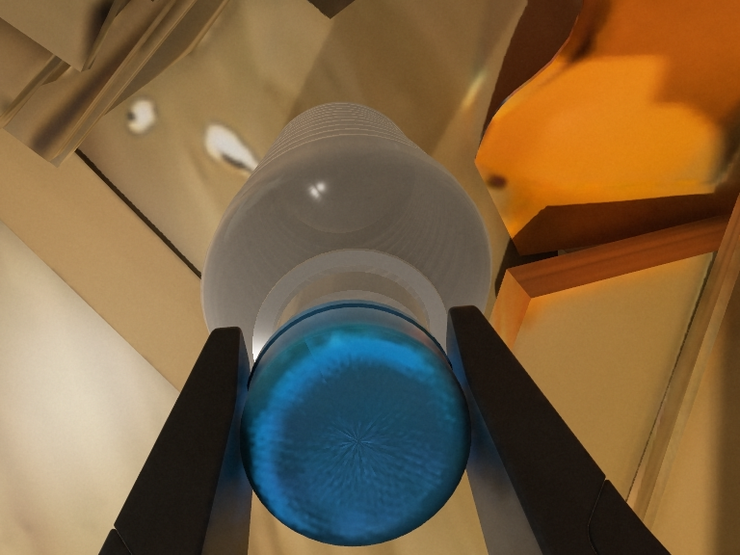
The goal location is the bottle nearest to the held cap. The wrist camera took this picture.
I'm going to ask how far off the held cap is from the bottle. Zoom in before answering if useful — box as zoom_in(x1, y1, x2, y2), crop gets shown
zoom_in(200, 205, 550, 555)
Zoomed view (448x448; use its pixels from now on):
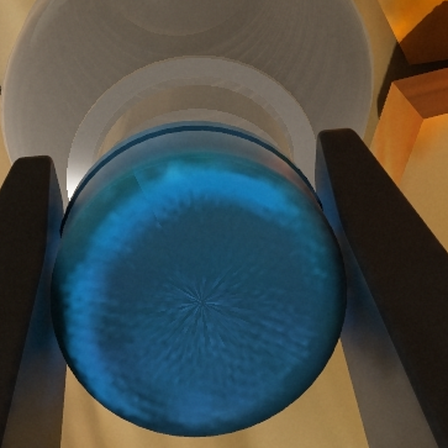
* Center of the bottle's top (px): (194, 207)
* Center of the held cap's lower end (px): (194, 254)
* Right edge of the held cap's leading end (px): (328, 232)
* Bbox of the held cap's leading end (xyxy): [57, 120, 329, 381]
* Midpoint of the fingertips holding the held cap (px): (172, 169)
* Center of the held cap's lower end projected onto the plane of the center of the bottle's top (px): (190, 225)
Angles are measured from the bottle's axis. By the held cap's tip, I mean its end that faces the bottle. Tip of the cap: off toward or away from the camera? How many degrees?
Away, 9°
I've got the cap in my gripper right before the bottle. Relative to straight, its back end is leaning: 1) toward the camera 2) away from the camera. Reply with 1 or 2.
1
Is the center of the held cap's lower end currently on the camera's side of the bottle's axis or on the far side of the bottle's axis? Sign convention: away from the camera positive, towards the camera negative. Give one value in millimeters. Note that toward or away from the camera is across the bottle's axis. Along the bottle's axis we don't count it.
+2.3
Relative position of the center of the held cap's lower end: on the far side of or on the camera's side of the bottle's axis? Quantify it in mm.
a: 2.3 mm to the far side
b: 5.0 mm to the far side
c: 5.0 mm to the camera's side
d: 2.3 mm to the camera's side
a
